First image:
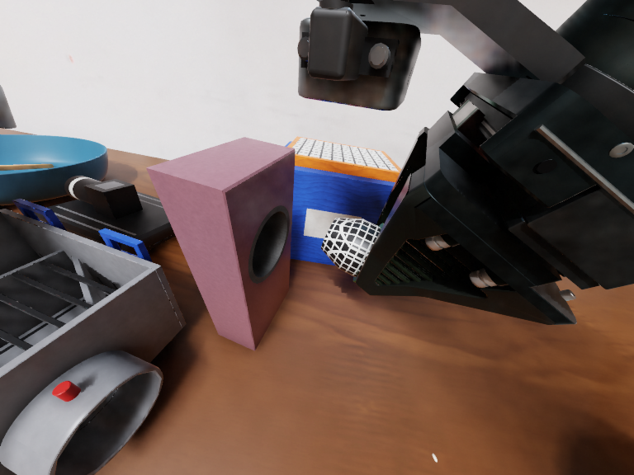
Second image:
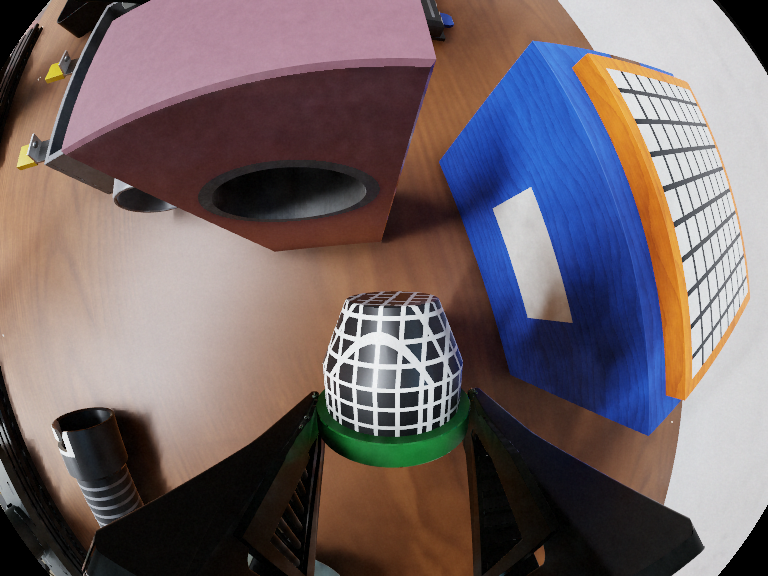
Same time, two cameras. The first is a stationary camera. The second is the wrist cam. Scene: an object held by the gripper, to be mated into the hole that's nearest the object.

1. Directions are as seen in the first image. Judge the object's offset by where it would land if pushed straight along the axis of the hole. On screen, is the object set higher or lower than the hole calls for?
higher

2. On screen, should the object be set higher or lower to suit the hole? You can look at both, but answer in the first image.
lower

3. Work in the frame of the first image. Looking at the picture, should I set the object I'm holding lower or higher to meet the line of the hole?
lower

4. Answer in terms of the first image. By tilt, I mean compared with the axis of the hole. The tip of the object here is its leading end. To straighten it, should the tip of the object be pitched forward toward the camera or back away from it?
The tip should be pitched back away from the camera.

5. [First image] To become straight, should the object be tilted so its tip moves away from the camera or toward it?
It should be tilted so its tip moves away from the camera.

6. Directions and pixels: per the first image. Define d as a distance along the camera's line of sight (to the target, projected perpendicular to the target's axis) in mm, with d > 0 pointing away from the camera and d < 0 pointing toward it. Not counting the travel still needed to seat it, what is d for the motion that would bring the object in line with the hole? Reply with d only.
-19

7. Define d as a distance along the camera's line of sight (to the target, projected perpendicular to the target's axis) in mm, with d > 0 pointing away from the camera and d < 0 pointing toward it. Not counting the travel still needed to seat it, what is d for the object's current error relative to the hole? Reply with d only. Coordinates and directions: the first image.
19

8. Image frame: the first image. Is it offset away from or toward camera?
Away

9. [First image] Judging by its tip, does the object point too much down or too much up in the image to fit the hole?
up

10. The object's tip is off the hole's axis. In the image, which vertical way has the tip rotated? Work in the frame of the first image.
Up
